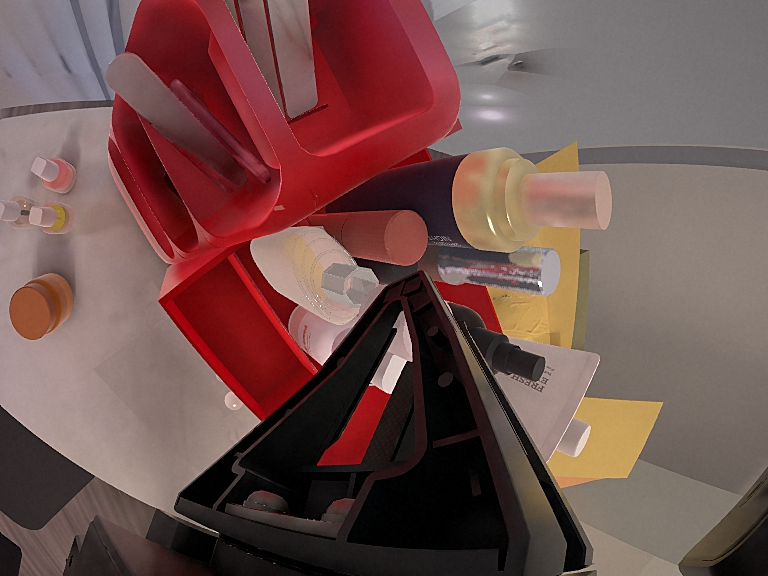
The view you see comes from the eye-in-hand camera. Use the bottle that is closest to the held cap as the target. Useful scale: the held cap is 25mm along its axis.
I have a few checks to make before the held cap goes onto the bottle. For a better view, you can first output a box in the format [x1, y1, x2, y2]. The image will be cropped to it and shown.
[320, 260, 440, 380]
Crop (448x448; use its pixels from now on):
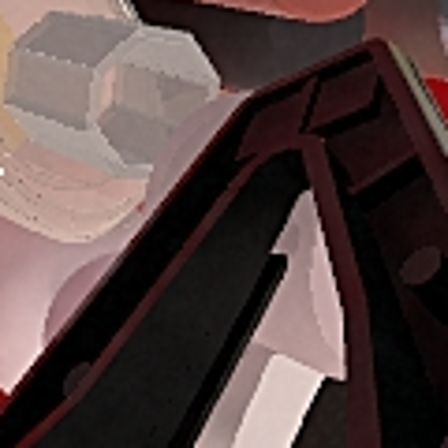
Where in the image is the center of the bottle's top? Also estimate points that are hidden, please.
[154, 105]
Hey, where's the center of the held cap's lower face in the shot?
[243, 206]
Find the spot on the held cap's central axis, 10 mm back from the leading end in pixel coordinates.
[309, 227]
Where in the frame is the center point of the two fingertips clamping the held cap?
[404, 182]
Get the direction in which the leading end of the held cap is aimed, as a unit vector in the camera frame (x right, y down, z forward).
[-0.55, -0.11, 0.83]
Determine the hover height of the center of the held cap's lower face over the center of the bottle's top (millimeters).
18.9 mm
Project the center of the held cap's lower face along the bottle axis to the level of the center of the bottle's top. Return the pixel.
[138, 166]
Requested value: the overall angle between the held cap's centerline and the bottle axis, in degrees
3 deg
